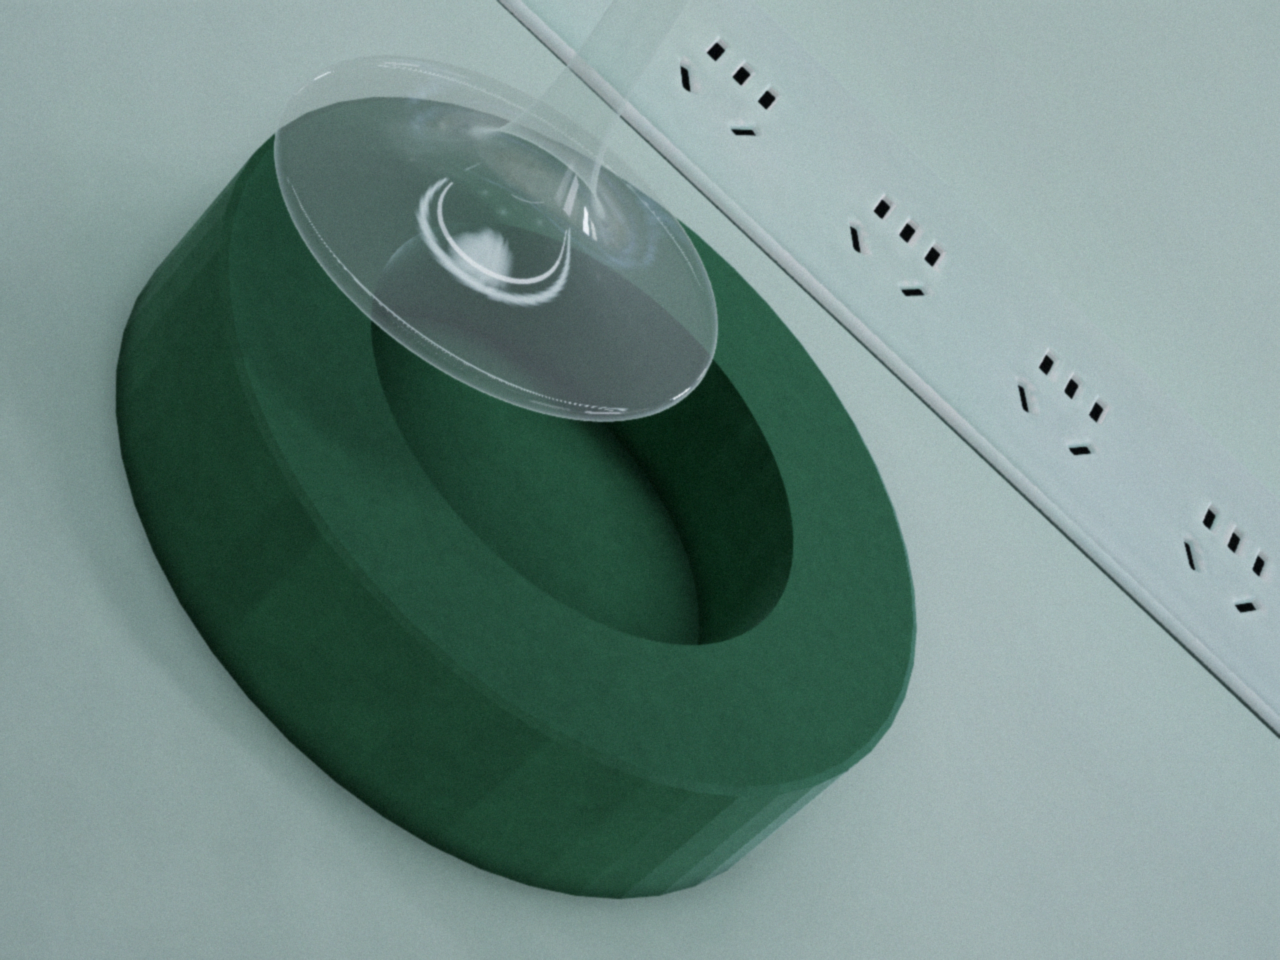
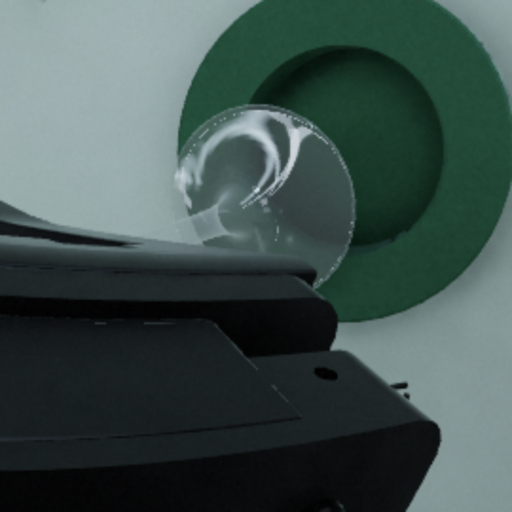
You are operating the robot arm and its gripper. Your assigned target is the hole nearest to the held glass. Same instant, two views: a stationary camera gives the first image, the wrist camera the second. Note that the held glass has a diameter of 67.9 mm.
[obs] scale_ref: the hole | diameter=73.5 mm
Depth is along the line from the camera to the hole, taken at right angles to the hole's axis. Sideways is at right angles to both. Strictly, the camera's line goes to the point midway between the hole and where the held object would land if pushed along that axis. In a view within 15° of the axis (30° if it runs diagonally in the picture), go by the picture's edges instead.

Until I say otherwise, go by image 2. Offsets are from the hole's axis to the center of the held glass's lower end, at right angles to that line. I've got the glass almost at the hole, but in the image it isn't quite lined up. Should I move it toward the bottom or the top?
top

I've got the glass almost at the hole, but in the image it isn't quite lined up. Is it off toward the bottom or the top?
bottom

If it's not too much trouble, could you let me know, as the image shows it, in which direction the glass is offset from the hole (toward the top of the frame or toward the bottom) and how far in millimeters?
Toward the bottom of the frame, 8.8 mm

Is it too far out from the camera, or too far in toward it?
Too far out from the camera, 26.5 mm.

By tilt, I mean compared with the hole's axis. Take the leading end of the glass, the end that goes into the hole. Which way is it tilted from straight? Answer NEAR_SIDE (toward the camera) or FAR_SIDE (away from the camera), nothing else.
NEAR_SIDE

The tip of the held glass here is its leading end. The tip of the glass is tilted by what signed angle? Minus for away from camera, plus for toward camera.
+8°
